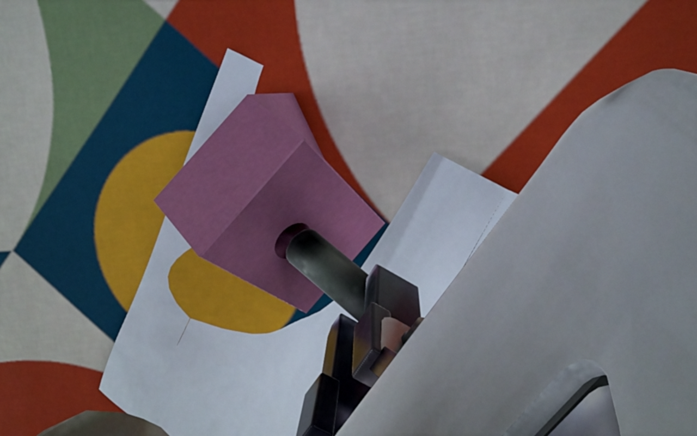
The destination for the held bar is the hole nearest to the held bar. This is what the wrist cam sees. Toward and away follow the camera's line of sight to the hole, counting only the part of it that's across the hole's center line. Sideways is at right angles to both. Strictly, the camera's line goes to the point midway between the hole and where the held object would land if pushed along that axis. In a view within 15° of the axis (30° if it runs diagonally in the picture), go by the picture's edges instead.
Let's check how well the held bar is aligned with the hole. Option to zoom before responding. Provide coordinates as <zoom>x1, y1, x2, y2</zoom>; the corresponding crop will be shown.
<zoom>210, 170, 370, 330</zoom>
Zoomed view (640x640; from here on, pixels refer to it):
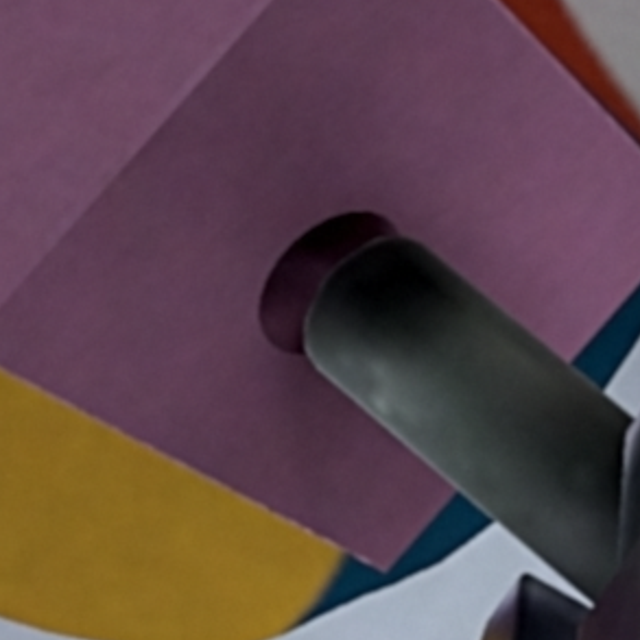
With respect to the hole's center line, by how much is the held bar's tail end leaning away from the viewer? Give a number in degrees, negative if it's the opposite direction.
20
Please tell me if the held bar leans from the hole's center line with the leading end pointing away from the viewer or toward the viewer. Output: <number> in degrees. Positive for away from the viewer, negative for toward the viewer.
-20
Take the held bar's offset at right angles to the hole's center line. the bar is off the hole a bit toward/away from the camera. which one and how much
toward, 2 mm
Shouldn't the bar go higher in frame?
No
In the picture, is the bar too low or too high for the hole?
It's too high in the picture.
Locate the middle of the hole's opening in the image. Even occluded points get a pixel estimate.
[332, 283]
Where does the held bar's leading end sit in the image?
[335, 275]
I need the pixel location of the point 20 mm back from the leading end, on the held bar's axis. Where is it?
[492, 408]
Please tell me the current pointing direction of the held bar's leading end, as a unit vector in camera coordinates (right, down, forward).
[-0.75, -0.60, 0.27]
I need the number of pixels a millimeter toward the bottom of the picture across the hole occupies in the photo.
10.5
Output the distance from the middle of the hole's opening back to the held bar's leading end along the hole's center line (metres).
0.001 m
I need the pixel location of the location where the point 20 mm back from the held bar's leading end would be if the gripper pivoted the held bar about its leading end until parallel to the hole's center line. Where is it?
[460, 397]
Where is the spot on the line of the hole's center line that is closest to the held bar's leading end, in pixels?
[338, 289]
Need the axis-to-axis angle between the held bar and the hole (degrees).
21 degrees
